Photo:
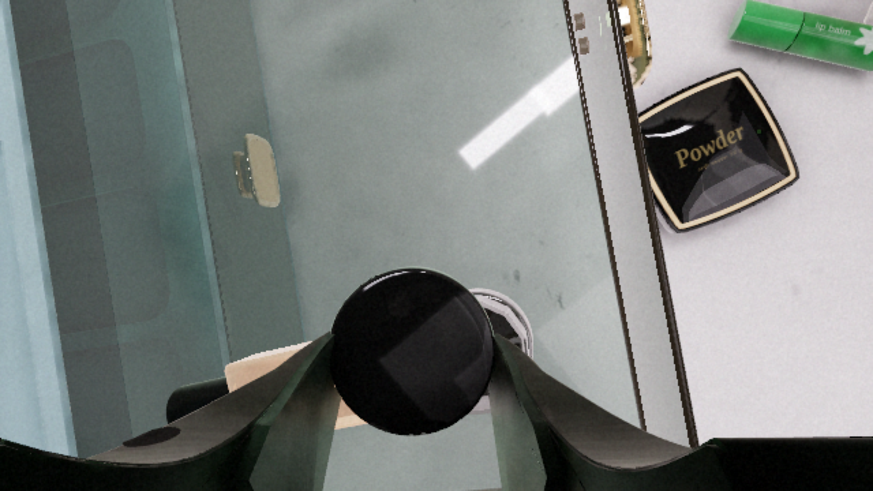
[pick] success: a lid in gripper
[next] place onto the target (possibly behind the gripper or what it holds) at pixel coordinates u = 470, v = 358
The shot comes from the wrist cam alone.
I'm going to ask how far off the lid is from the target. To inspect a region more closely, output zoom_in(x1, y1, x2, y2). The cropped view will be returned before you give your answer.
zoom_in(270, 191, 570, 491)
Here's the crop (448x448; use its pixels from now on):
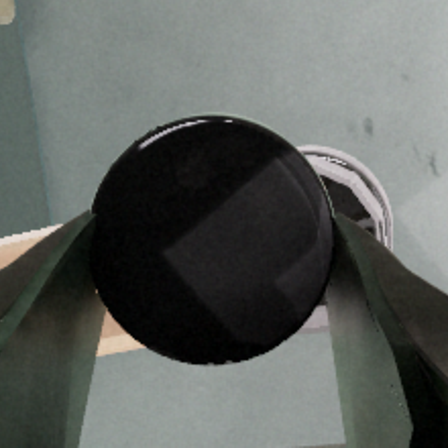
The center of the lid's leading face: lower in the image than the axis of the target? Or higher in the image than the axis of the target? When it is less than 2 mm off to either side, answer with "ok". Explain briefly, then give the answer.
Leading end at (214, 223), target at (299, 249)
Gap along the axis ≈ 20.6 mm
Pushed straight on, it lands at (235, 206)
Its miss has a component of 40.4 px toward the top of the picture
Scale that way ≈ 4.35 px/mm
Offset = 40.4 / 4.35 = 9.3 mm
=> Higher
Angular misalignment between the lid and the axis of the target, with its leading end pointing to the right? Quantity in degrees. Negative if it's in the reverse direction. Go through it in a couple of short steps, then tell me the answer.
Leading end at (214, 223)
10 mm back along its center line: (212, 232)
If it were straight, that would be at (202, 234)
The difference has a component of 9.9 px to the right
At about 5.11 px/mm, that's 9.9 / 5.11 = 1.9 mm
Its rear end leans asin(1.9 / 10) = 11° that way, so its leading end points to the left
=> -11
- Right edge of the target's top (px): (387, 253)
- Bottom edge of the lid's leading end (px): (214, 336)
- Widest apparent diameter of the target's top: 176 px
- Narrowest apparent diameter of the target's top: 166 px
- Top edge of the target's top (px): (299, 162)
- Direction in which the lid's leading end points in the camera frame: [-0.01, 0.03, 1.00]
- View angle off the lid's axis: 10°
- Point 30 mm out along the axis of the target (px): (280, 285)
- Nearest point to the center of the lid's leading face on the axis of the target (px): (287, 272)
